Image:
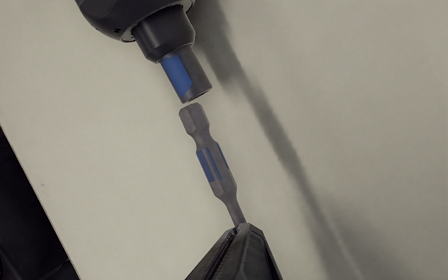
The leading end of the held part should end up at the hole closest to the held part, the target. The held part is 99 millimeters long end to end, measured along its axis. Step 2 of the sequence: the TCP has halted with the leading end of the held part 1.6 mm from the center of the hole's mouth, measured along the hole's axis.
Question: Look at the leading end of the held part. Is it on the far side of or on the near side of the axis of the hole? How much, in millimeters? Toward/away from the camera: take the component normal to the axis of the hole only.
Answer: Unclear from this view: probably between 15.0 mm to the near side and 8.0 mm to the far side. A closer look or another angle would help.

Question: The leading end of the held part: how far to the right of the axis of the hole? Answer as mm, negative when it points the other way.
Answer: -3.7

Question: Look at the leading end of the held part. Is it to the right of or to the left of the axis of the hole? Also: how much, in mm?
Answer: 3.7 mm left

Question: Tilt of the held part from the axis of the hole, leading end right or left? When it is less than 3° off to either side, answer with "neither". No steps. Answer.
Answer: right
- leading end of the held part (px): (188, 106)
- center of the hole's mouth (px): (198, 96)
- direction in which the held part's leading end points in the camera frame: [-0.40, -0.91, 0.01]
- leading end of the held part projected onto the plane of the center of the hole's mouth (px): (185, 101)
